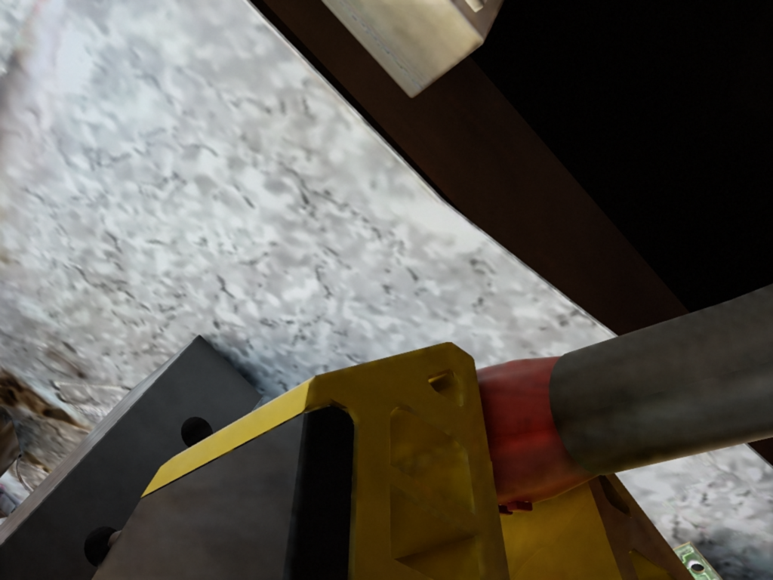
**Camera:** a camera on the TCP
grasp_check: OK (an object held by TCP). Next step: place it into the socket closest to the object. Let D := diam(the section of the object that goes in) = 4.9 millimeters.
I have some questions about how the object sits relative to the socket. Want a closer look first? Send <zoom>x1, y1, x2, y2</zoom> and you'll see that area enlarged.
<zoom>60, 480, 160, 580</zoom>
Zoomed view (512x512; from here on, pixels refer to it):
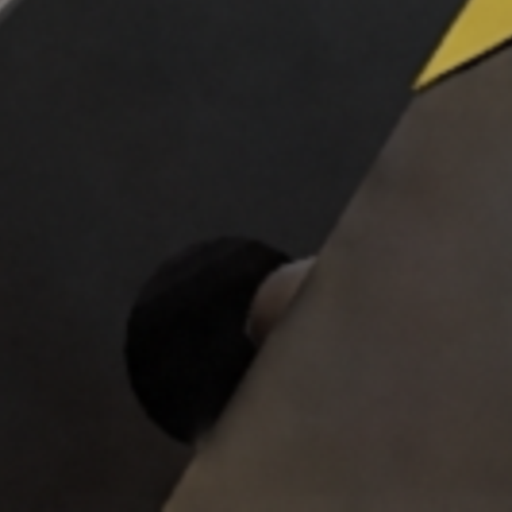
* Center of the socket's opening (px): (228, 343)
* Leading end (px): (244, 331)
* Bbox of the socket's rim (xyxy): [125, 237, 329, 452]
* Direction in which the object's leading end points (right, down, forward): [-0.64, 0.33, 0.70]
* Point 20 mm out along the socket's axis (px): (400, 250)
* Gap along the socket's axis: 2.3 mm
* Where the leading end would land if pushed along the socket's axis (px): (225, 341)
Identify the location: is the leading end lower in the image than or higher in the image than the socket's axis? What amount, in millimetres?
Higher, 0.2 mm
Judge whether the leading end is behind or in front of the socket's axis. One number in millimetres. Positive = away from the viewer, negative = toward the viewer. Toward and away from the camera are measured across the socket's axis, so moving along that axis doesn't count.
-0.1
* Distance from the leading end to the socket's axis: 0.2 mm
